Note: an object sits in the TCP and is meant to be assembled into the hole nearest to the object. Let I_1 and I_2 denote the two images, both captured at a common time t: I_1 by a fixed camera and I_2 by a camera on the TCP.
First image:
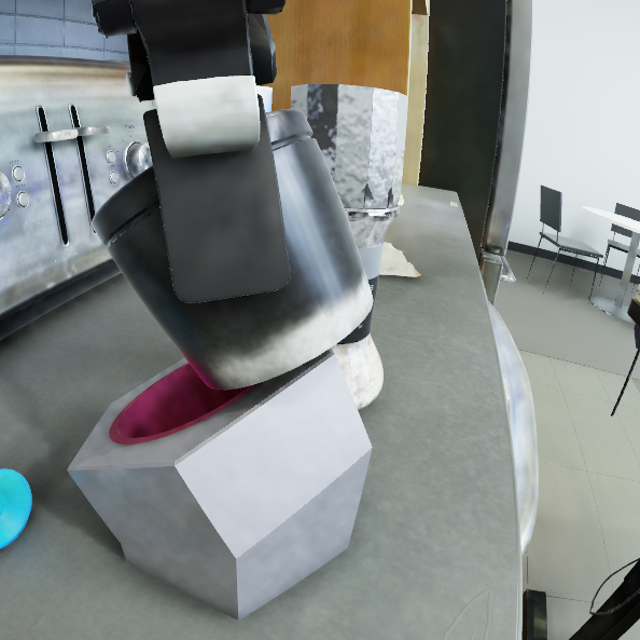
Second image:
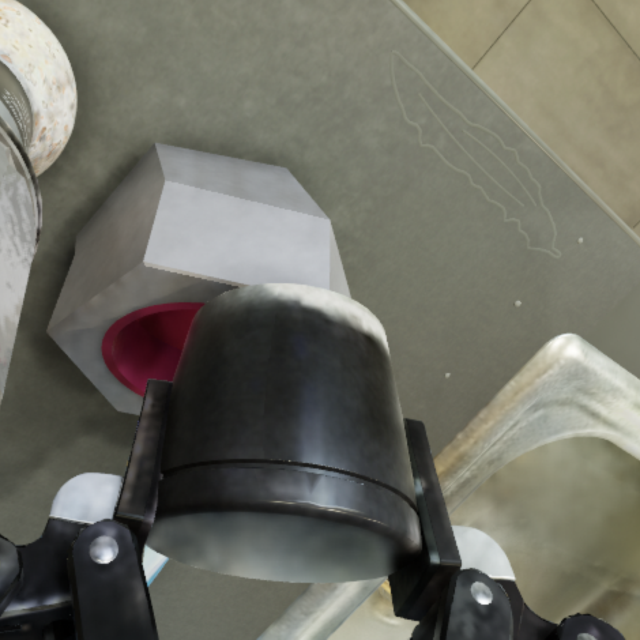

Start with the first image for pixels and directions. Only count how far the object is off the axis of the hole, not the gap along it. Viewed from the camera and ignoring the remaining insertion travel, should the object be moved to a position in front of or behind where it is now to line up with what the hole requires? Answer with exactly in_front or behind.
behind
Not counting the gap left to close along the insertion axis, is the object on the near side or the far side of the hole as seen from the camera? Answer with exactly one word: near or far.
near
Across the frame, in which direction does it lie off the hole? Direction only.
right
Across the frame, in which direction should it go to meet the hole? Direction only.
left
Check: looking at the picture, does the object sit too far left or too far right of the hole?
Too far right
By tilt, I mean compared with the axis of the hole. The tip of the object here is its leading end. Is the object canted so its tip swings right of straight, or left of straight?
Right
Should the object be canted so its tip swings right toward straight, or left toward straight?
Left
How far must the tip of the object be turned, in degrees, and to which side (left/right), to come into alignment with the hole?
3 degrees, left
